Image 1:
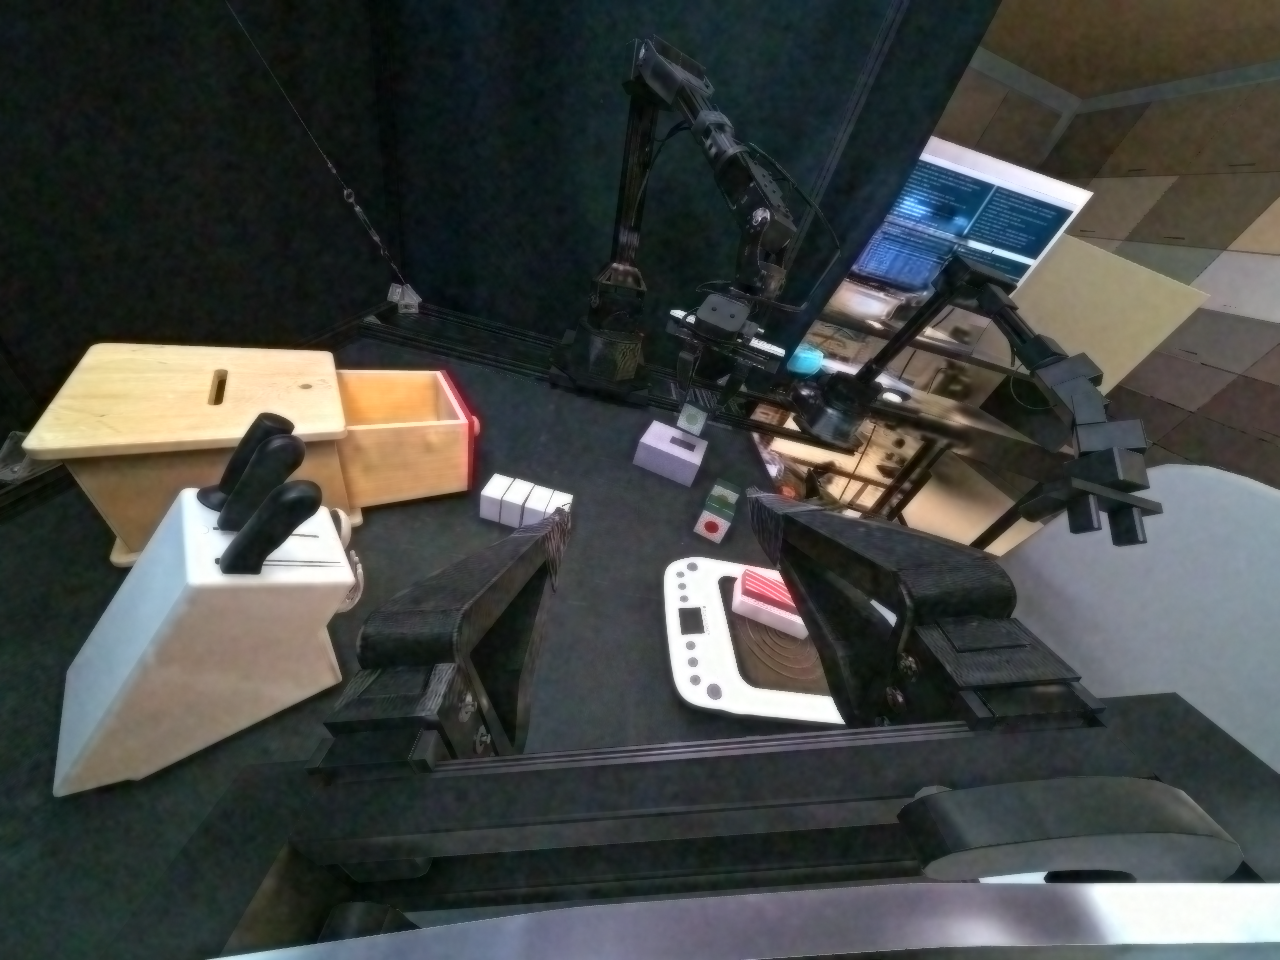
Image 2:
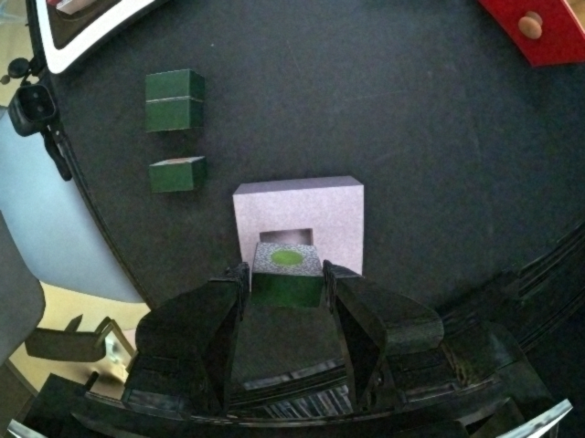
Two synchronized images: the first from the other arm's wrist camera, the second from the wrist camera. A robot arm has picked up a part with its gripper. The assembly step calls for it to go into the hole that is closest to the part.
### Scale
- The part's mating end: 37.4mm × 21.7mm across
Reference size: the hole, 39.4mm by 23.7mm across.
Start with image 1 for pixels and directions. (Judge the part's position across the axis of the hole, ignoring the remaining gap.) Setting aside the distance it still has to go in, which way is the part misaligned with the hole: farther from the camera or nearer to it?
Nearer
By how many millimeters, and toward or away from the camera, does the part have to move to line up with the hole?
3.6 mm away from the camera.
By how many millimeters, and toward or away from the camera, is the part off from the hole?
3.6 mm toward the camera.
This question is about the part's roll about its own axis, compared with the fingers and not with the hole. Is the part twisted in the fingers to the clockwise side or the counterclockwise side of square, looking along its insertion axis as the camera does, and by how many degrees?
the clockwise side, 3.9 degrees
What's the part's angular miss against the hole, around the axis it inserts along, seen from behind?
8.9 degrees clockwise
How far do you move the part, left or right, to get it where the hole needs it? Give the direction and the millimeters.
1.3 mm left
